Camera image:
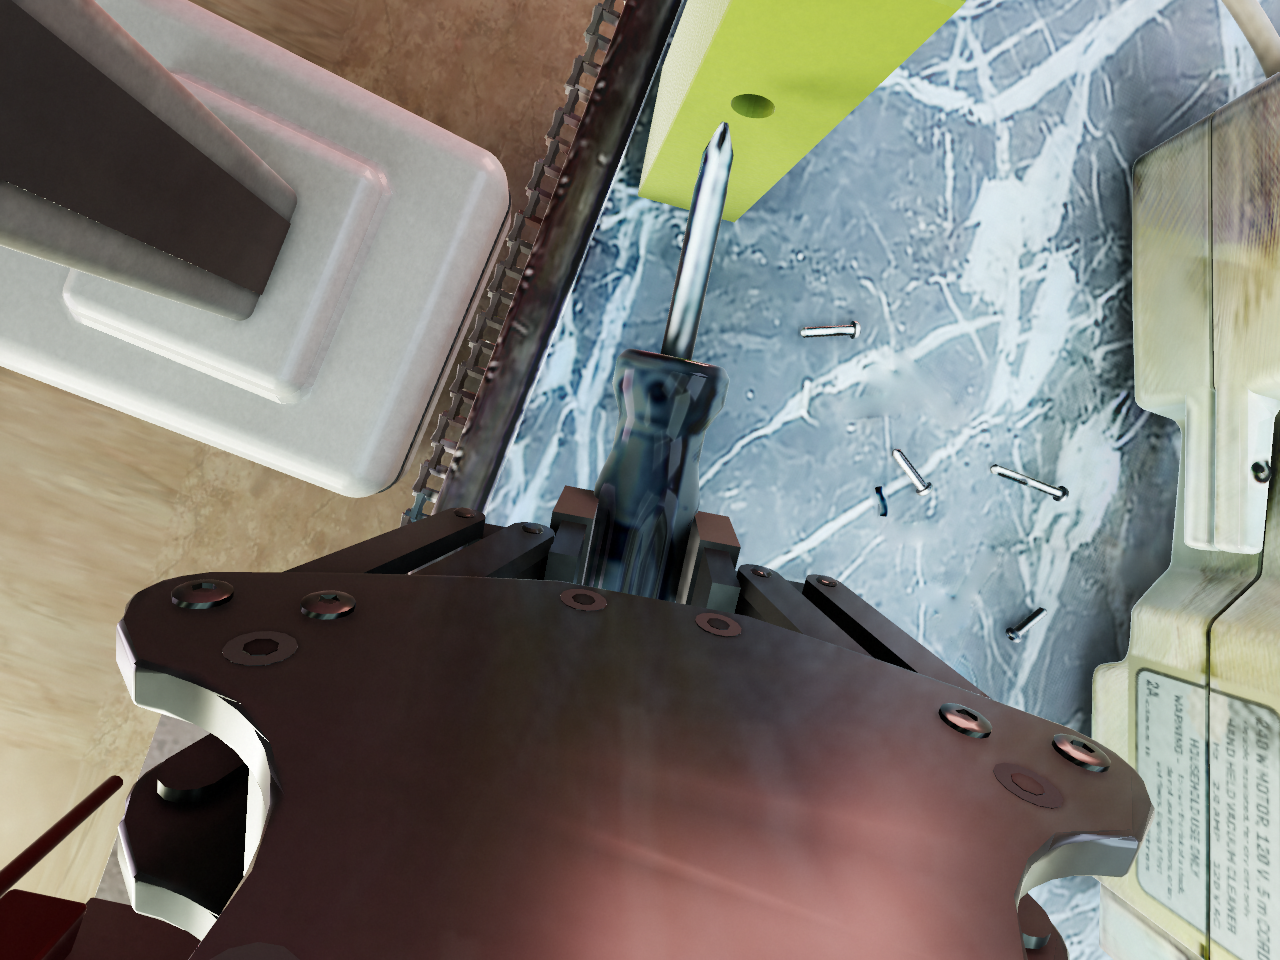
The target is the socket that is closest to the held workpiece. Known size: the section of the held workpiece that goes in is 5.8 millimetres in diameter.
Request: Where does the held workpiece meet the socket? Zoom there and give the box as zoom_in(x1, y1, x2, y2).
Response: zoom_in(570, 0, 920, 350)
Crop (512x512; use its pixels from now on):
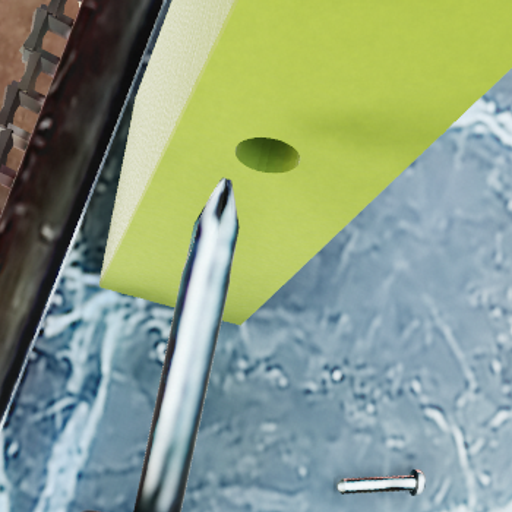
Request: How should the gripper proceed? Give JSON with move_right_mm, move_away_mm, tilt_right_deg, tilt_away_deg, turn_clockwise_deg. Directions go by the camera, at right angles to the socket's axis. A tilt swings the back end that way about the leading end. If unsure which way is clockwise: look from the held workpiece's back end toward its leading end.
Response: {"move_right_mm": 4.3, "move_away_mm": 6.8, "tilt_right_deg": 0, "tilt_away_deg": -7, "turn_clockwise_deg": 0}
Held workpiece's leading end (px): x=226, y=180
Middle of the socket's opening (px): x=267, y=155
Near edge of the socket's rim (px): x=271, y=138
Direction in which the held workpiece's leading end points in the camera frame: [0.20, -0.96, -0.18]
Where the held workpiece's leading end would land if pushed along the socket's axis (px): x=238, y=119
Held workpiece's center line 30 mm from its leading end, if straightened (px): x=173, y=436
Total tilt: 7 deg
